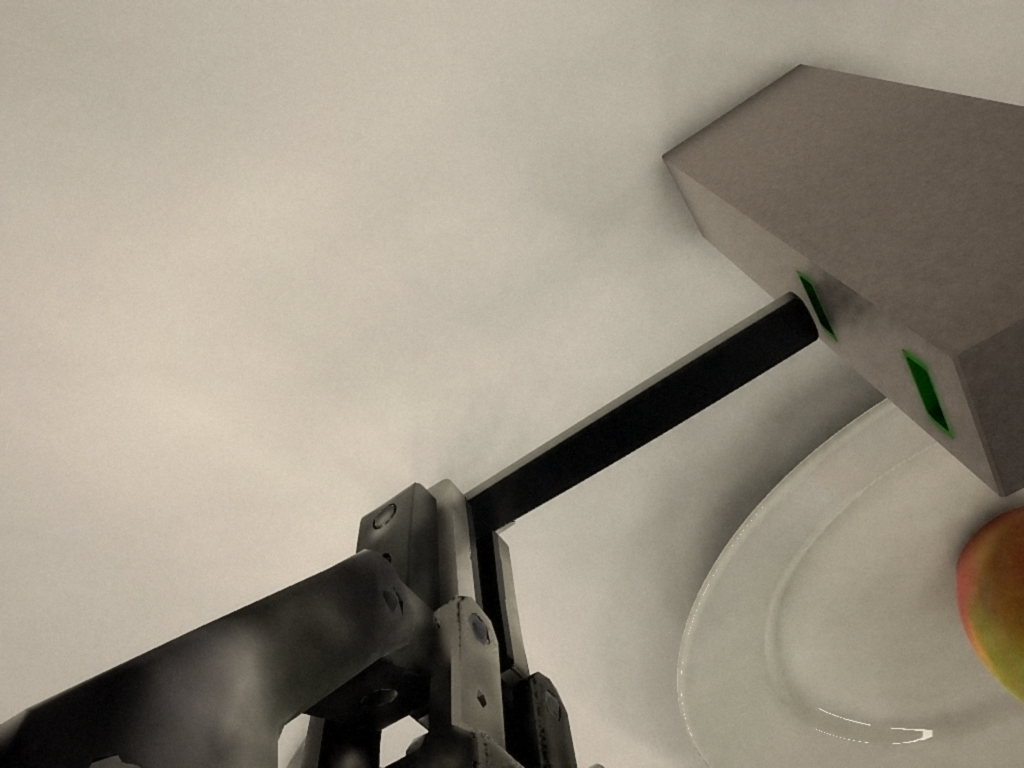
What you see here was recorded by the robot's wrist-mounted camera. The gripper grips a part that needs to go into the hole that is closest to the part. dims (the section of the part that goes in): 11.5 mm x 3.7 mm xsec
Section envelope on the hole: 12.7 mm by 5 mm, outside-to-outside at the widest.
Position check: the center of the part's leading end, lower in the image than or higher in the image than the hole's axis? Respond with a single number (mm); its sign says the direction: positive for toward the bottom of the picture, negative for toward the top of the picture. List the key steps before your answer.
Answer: Leading end at (807, 313), hole at (816, 305)
Gap along the axis ≈ 1.7 mm
Pushed straight in, it lands at (816, 308)
Its miss has a component of 1.7 px toward the bottom of the picture
Scale that way ≈ 5.38 px/mm
Offset = 1.7 / 5.38 = 0.3 mm
Answer: 0.3
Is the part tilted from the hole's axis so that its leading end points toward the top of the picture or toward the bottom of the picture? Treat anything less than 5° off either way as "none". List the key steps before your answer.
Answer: Leading end at (807, 313)
50 mm back along its center line: (583, 446)
If it were straight, that would be at (582, 446)
The difference has a component of 1.2 px toward the bottom of the picture
At about 4.97 px/mm, that's 1.2 / 4.97 = 0.2 mm
Its tail end leans asin(0.2 / 50) = 0° that way
Answer: none
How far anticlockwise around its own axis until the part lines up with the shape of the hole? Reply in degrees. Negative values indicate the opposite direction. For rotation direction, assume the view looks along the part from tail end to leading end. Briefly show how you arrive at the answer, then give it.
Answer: Across its leading end, its midline runs from (796, 290) to (818, 334)
Matched to the hole, that would run from (797, 291) to (818, 334)
So it's rolled about 1° anticlockwise
Answer: -1
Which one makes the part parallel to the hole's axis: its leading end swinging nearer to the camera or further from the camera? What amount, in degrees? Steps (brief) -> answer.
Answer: Leading end at (807, 313)
50 mm back along its center line: (583, 446)
If it were straight, that would be at (582, 446)
The difference has a component of 1.0 px further from the camera
At about 0.71 px/mm, that's 1.0 / 0.71 = 1.4 mm
Its tail end leans asin(1.4 / 50) = 2° that way, so its leading end points nearer to the camera
Answer: Further, 2°
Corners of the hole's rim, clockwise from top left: (798, 274), (811, 284), (835, 336), (821, 325)
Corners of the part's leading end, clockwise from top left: (793, 287), (800, 294), (822, 338), (814, 331)
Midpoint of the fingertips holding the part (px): (439, 532)
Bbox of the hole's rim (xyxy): [798, 274, 835, 336]
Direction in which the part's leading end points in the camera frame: [0.83, -0.52, -0.21]
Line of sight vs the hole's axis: 78°
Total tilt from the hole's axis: 2°
